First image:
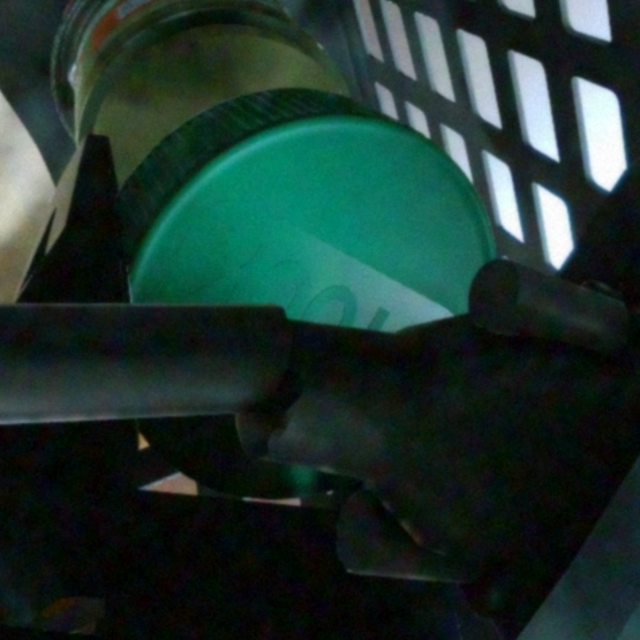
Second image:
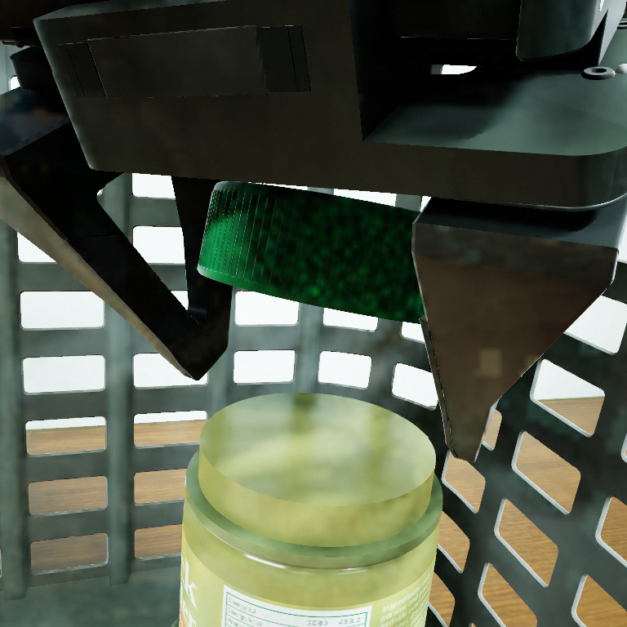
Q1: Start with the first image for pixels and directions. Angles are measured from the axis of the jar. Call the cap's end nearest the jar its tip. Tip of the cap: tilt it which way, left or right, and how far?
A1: 9° to the right
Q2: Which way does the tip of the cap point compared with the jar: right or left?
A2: Left
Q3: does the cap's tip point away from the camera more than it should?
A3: yes
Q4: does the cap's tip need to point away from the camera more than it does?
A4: no
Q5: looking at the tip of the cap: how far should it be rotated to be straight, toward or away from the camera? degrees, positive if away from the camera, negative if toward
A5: -6°
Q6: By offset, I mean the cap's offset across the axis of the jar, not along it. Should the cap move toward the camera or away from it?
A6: toward
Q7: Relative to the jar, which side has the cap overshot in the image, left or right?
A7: Right
